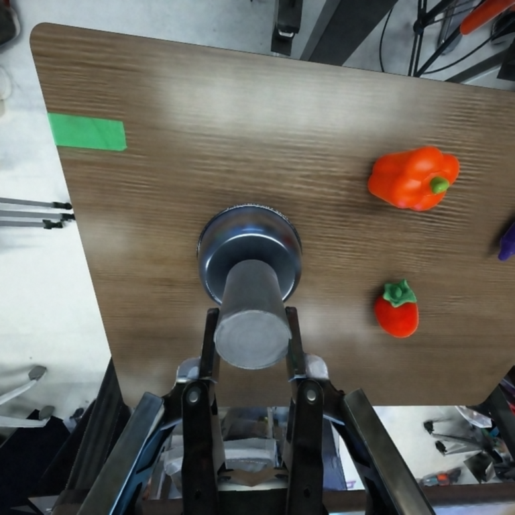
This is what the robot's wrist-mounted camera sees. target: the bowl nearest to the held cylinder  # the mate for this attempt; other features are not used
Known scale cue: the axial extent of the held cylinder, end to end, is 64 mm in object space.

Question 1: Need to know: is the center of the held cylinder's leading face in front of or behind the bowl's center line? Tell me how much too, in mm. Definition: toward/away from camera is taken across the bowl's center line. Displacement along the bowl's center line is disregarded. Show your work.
Leading end at [252, 282], bowl at [251, 277]
Gap along the axis ≈ 15.2 mm
Pushed straight on, it lands at [251, 274]
Its miss has a component of 3.4 px toward the viewer
Scale that way ≈ 0.97 px/mm
Offset = 3.4 / 0.97 = 3.5 mm
=> in front, 3.5 mm

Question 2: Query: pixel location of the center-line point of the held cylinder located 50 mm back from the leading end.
[252, 324]

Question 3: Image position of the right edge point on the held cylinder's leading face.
[277, 281]

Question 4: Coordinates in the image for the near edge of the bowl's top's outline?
[248, 232]

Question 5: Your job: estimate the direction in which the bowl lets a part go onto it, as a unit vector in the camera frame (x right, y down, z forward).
[-0.06, -0.39, 0.92]

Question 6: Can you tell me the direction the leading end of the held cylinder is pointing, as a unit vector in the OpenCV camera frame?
[-0.03, -0.39, 0.92]

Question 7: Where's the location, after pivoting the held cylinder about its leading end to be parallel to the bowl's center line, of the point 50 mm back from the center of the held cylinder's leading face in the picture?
[254, 324]

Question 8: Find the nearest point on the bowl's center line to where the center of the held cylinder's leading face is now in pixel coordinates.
[251, 286]
